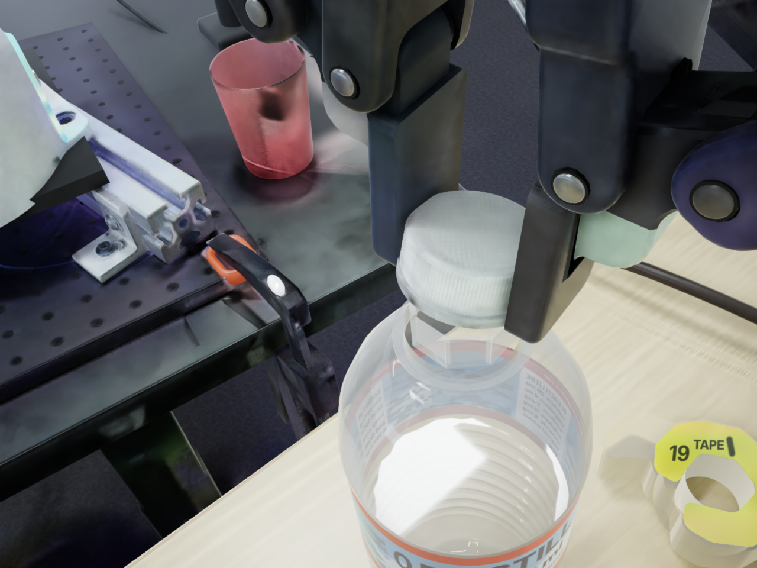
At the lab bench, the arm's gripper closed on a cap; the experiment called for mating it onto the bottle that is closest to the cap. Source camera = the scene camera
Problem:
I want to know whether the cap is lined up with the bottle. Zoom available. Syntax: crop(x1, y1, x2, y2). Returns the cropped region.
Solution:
crop(400, 200, 610, 410)
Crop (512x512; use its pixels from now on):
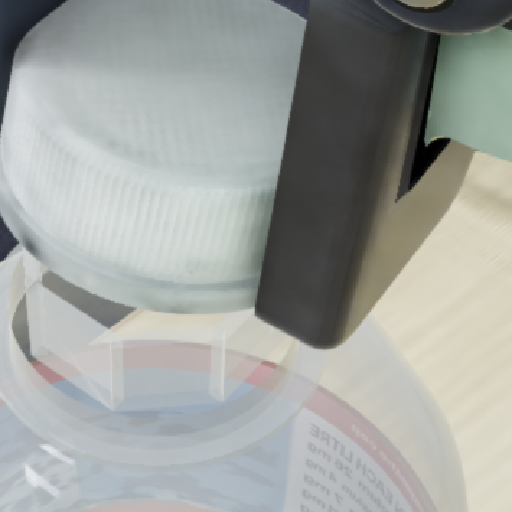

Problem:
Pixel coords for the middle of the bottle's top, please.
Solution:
(153, 240)

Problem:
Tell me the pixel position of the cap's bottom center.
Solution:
(165, 190)

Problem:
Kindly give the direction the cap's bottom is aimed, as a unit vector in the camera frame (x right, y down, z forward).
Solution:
[-0.08, 0.74, 0.67]

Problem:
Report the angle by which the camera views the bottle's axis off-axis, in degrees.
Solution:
41°

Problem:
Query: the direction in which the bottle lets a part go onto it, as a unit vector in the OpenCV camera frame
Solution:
[0.09, 0.67, 0.74]

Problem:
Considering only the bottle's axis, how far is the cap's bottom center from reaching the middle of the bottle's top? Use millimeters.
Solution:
4.7 mm

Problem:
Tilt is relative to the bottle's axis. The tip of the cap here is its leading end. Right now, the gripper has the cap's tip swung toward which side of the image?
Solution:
Left

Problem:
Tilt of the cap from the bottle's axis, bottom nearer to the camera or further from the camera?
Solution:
Nearer

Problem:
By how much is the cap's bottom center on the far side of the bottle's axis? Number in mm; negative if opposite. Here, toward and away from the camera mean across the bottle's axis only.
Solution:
1.4

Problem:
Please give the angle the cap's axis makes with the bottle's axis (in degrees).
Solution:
11°
